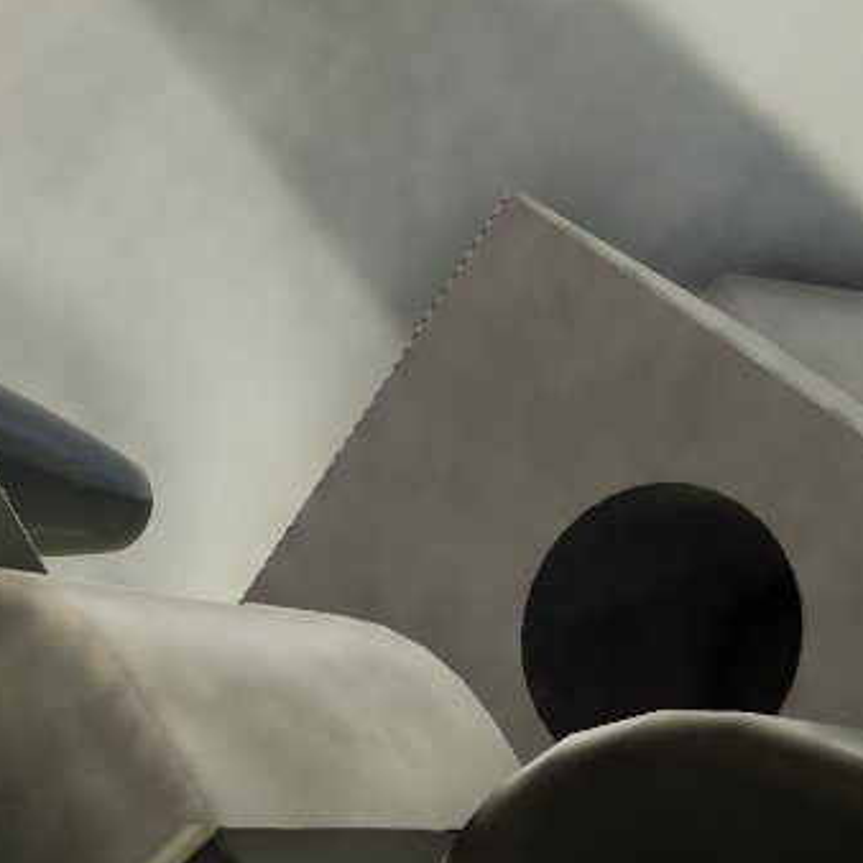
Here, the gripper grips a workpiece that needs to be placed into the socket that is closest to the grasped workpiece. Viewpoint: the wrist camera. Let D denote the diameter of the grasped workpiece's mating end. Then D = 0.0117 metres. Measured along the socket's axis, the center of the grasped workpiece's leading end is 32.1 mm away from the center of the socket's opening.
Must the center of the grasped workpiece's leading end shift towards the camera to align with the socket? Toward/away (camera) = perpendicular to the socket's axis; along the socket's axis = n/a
Yes
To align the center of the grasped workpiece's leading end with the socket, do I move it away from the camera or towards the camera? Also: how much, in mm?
Towards, 11.2 mm
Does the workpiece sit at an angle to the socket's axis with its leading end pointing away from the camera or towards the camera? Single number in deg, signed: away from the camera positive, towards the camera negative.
-4
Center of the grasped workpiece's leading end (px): (124, 507)
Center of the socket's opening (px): (657, 632)
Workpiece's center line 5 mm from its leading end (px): (48, 487)
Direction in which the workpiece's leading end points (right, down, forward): [0.62, 0.18, 0.76]
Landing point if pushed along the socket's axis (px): (474, 612)
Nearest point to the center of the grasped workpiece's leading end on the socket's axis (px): (330, 525)
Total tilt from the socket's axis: 4°
